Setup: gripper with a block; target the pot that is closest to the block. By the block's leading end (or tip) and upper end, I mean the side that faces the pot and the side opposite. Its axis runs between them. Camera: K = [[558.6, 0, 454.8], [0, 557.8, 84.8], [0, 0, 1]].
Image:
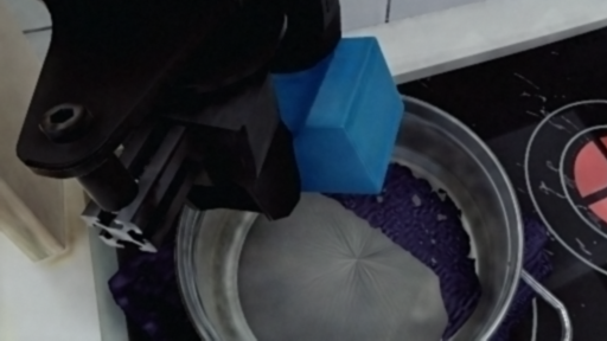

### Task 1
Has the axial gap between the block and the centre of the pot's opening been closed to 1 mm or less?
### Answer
no
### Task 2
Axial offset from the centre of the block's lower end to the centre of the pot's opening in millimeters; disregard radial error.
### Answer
15 mm
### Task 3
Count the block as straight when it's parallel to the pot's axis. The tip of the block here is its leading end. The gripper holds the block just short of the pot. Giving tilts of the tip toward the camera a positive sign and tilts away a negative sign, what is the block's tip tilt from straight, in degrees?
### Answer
+6.2°
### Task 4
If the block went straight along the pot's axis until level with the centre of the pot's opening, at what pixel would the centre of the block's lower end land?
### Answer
(292, 176)
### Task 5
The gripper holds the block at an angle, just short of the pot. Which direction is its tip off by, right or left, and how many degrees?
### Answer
Right, 20.0 degrees
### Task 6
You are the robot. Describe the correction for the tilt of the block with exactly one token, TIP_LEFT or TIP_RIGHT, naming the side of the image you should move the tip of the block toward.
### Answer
TIP_LEFT
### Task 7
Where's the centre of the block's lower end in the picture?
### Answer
(289, 147)
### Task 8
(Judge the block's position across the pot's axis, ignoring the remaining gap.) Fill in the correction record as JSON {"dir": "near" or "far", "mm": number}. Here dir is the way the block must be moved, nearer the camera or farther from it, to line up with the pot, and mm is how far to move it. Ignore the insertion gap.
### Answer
{"dir": "near", "mm": 15}
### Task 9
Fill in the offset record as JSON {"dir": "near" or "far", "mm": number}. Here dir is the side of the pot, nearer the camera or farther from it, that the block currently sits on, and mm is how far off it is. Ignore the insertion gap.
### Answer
{"dir": "far", "mm": 15}
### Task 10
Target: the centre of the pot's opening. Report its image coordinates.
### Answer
(360, 216)
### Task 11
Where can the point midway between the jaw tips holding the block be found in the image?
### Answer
(282, 147)
